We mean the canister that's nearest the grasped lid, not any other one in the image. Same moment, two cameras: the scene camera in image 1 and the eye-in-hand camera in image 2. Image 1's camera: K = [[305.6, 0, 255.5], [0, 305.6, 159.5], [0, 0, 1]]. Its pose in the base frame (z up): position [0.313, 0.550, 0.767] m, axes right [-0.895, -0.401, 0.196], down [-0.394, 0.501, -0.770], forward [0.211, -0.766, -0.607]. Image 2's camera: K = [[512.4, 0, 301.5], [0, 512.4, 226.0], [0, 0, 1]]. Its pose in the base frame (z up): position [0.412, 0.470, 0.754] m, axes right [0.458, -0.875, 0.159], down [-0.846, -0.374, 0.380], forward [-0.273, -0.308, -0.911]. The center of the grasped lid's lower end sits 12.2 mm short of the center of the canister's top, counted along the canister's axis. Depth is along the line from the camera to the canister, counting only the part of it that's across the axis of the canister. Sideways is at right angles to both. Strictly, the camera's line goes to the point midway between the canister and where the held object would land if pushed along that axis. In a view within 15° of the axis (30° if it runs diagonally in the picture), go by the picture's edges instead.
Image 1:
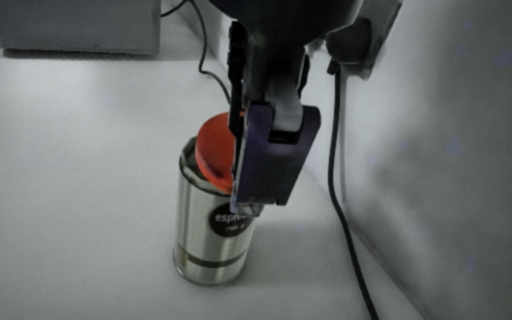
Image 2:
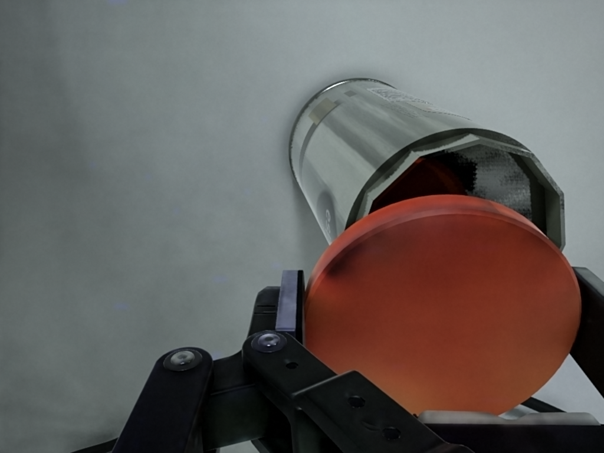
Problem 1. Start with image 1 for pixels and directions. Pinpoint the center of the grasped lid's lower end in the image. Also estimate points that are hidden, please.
(247, 156)
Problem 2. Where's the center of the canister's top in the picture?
(227, 155)
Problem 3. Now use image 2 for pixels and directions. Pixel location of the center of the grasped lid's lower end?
(431, 312)
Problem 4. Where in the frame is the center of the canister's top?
(463, 250)
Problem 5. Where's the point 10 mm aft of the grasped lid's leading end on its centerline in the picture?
(439, 334)
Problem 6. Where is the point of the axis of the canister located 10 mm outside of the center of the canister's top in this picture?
(478, 264)
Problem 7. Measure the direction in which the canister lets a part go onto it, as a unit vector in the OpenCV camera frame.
[-0.16, -0.38, 0.91]
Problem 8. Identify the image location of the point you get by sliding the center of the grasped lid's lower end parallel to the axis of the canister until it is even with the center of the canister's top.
(416, 291)
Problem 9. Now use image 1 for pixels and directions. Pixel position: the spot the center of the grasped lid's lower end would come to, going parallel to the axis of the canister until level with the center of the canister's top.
(244, 169)
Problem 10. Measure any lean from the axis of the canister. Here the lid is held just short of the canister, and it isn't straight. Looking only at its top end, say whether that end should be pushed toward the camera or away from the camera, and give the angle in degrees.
Away from the camera, 9°
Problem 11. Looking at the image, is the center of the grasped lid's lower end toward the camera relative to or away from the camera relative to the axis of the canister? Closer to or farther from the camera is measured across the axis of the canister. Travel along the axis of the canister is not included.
Toward
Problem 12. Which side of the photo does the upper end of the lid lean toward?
The right.
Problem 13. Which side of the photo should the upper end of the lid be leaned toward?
The left.
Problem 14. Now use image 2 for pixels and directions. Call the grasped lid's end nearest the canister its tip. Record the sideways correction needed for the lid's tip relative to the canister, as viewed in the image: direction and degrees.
Left, 10°
